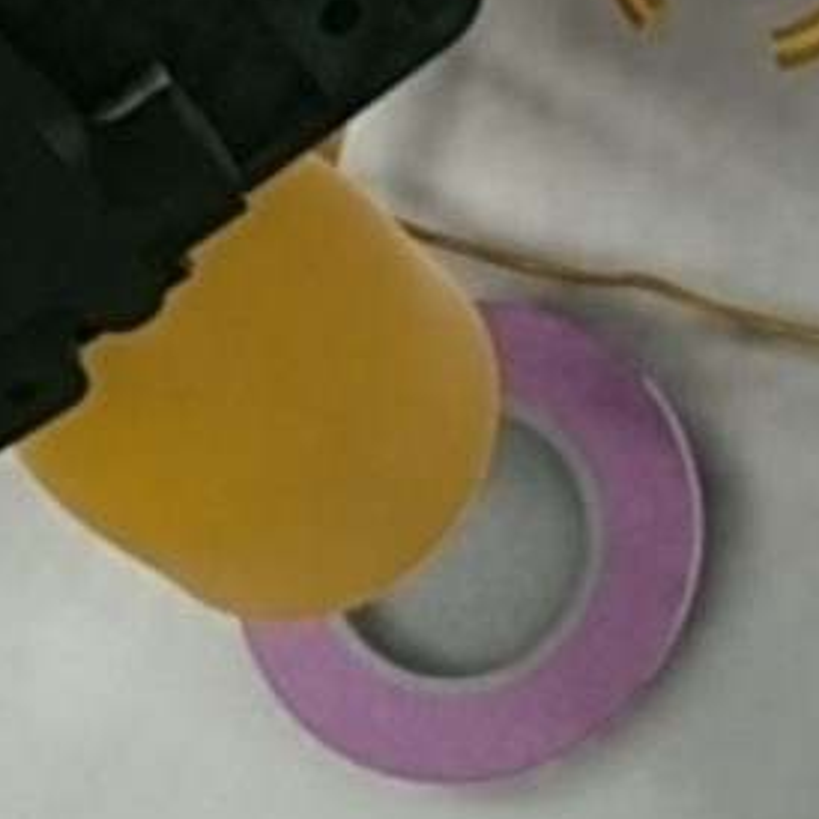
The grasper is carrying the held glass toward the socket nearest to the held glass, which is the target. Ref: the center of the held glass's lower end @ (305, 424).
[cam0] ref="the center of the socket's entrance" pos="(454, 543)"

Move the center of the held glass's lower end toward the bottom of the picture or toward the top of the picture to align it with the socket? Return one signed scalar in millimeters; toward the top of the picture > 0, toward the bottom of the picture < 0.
-27

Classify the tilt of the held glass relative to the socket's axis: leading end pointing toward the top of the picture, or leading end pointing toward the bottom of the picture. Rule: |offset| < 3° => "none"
down

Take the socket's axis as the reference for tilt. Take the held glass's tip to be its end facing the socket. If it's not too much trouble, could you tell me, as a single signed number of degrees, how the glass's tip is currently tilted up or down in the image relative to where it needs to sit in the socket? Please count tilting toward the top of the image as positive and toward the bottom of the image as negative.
-16.1°

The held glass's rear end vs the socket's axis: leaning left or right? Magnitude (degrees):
3.6° left

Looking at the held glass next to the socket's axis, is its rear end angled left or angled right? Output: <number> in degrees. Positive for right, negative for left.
-3.6

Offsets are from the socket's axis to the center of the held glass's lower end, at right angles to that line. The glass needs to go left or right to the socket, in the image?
Left

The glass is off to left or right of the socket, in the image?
Right

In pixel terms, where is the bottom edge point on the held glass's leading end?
(296, 623)

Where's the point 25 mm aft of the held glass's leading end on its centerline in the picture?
(254, 382)

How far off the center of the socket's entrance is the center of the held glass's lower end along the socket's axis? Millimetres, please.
Unclear from nearly end-on: about 135 to 183 mm. A look from the side would help.

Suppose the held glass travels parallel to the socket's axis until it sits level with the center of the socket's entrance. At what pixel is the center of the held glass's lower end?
(479, 452)
